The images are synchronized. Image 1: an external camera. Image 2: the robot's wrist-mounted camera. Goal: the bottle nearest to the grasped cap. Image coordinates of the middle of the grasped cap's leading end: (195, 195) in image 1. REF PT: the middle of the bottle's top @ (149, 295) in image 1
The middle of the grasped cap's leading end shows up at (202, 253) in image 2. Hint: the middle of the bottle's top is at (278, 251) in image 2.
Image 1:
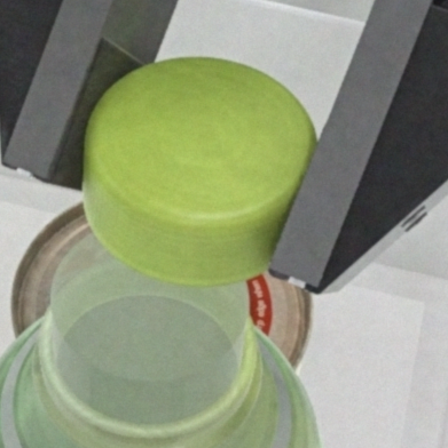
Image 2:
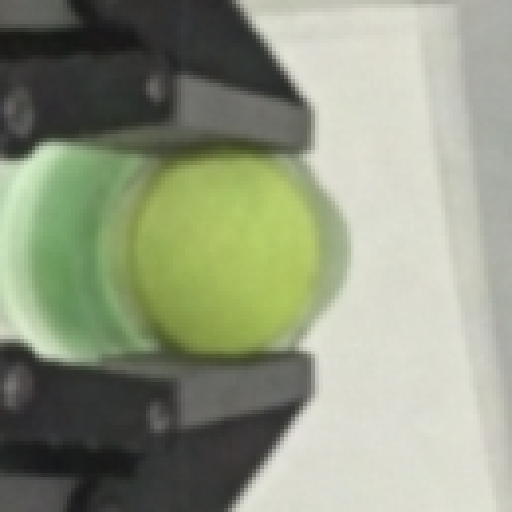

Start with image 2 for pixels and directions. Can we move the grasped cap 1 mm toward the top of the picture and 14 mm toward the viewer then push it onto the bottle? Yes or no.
No. That move goes the wrong way. Move the grasped cap 1 mm toward the top of the picture and 14 mm away from the viewer. Then slide it straight on.
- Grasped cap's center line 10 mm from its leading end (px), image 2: (223, 253)
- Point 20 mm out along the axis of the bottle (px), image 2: (330, 253)
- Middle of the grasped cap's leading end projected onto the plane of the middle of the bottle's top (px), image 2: (192, 253)
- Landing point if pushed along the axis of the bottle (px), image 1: (193, 217)
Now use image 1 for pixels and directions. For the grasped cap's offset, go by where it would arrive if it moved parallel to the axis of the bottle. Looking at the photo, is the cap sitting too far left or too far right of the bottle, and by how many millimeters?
Too far right, 5 mm
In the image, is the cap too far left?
No
